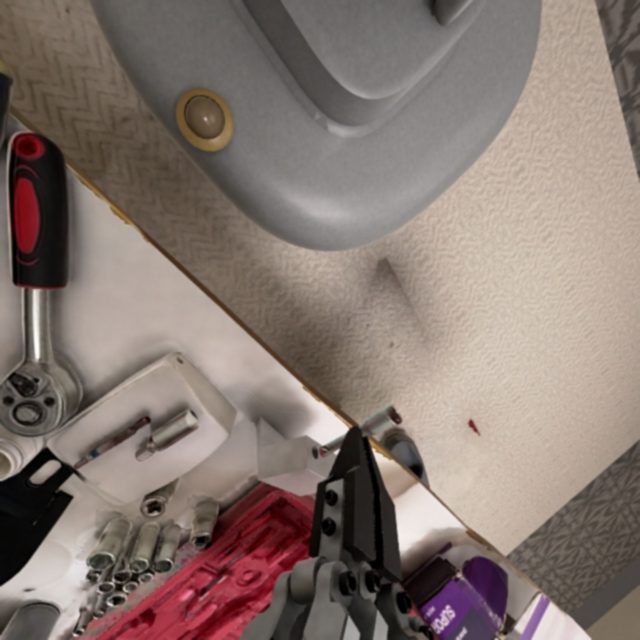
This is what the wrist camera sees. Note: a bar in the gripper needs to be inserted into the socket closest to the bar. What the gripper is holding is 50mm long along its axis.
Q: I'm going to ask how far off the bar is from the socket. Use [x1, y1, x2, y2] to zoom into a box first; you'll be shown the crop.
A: [270, 410, 370, 510]
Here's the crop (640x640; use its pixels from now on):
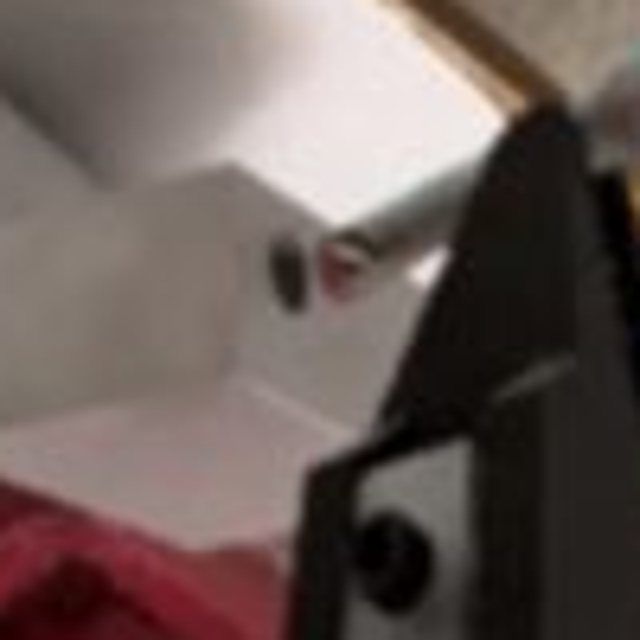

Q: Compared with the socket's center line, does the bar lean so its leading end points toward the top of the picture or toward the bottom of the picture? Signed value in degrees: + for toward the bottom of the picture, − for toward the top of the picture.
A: 11

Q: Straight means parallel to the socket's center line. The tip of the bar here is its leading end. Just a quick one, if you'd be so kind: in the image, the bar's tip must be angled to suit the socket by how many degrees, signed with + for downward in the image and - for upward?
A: -11°

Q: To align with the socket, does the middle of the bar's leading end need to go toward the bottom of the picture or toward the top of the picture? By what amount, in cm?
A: up, 0.1 cm

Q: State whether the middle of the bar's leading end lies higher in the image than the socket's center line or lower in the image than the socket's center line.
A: lower

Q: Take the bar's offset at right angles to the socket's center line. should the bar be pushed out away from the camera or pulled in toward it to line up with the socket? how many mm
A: pushed out away from the camera, 3 mm

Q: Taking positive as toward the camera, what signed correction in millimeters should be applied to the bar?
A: -3 mm

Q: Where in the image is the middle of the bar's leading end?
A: [328, 274]

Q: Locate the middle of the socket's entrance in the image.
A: [289, 270]

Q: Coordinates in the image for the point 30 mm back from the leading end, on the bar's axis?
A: [615, 125]

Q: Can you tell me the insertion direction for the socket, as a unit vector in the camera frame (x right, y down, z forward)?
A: [-0.87, 0.37, 0.33]

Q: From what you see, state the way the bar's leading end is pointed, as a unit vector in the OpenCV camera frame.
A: [-0.79, 0.54, 0.28]

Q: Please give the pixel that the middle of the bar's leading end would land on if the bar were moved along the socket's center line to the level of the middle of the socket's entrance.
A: [274, 287]

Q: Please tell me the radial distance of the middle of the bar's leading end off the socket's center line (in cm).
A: 0.4 cm
